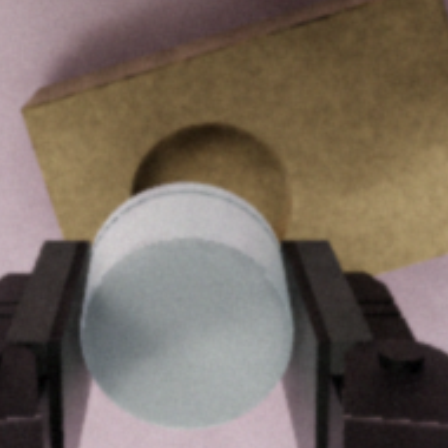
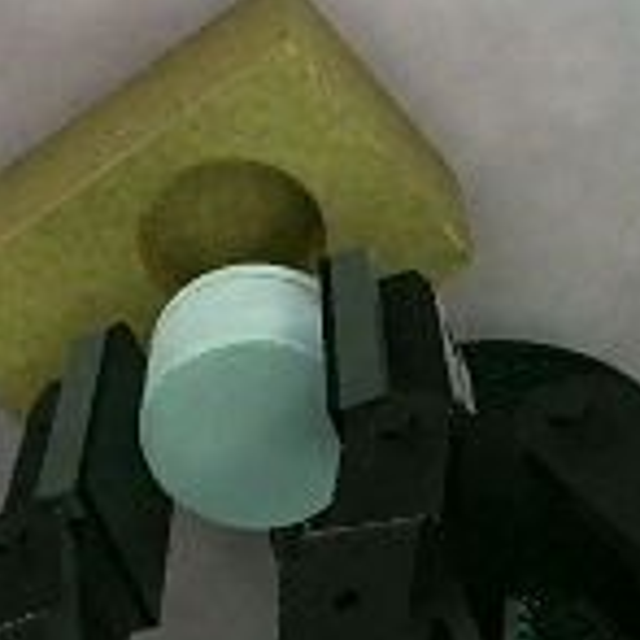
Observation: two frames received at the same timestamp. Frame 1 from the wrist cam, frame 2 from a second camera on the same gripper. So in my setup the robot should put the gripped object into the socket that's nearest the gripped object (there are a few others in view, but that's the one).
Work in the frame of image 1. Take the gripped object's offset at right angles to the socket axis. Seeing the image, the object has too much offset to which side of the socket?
The left

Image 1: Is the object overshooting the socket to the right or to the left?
left

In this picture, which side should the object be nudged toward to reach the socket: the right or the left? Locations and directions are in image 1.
It should be nudged toward the right.

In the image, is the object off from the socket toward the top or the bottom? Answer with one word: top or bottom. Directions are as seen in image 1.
bottom

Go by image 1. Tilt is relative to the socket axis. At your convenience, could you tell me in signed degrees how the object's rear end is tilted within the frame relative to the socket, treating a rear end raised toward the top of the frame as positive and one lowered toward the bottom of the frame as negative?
-8°

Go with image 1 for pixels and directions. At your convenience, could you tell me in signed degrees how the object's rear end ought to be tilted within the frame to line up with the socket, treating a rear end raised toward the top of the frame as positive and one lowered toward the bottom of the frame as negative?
+8°
